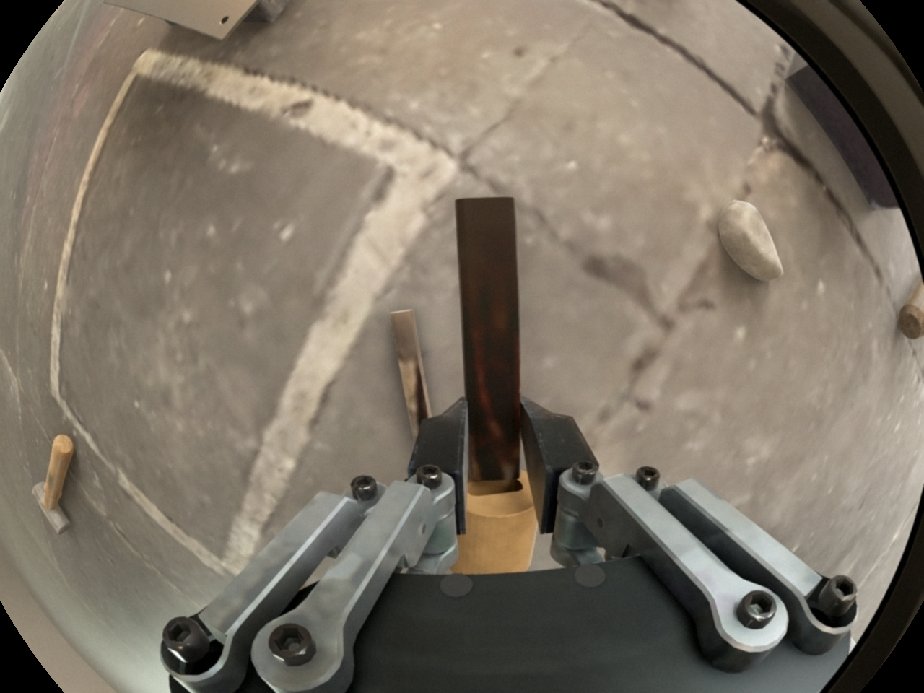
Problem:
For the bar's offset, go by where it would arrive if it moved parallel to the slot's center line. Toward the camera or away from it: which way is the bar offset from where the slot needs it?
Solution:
Away
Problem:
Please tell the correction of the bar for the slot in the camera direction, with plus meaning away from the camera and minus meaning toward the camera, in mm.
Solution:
-4.8 mm
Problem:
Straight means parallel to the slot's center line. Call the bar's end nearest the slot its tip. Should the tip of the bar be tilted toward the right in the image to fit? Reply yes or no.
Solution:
no
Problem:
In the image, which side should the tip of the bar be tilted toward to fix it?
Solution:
Left
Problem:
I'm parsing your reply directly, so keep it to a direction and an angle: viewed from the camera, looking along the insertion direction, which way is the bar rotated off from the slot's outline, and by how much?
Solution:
clockwise 15.4°
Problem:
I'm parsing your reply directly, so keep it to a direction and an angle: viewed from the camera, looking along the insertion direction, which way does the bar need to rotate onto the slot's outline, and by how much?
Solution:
counterclockwise 15.4°
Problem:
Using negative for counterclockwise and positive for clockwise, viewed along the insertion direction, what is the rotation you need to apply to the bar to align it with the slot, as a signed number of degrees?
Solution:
-15.4°
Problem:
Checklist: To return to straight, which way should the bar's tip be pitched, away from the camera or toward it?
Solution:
The tip should be pitched 1.5° toward the camera.
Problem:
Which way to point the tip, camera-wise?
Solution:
Toward the camera.
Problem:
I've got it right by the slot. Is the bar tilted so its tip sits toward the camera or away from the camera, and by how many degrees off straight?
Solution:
Tip away from the camera, 1.5°
